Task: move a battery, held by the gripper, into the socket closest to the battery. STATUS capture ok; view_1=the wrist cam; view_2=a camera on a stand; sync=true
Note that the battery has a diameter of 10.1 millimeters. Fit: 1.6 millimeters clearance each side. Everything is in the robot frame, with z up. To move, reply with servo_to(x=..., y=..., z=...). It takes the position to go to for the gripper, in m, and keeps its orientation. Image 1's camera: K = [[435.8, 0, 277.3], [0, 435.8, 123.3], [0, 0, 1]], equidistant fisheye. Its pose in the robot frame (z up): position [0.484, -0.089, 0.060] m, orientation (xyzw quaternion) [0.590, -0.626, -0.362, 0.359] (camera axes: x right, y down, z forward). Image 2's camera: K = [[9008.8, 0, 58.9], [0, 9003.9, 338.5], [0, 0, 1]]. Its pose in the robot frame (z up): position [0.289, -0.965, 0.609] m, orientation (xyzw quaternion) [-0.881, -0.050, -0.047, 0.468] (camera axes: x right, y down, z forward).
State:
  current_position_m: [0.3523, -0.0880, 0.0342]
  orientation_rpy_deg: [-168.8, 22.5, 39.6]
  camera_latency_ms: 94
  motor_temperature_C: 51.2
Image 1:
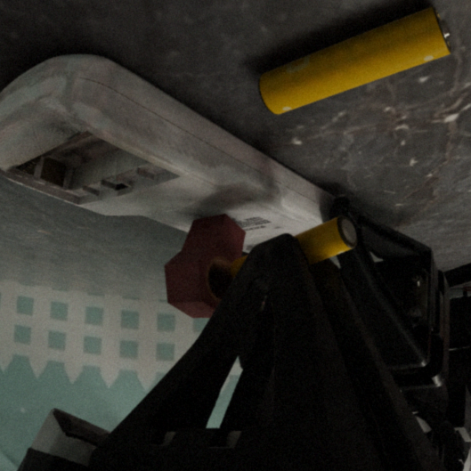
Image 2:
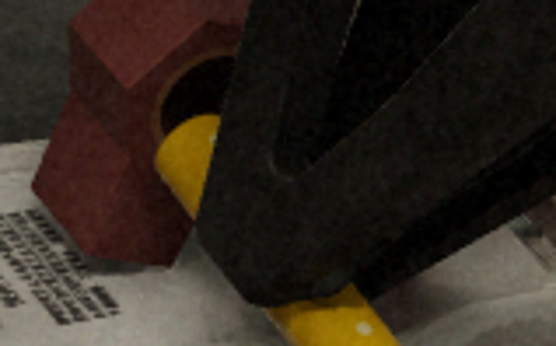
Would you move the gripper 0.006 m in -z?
servo_to(x=0.3523, y=-0.0880, z=0.0282)
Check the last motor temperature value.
51.2 C
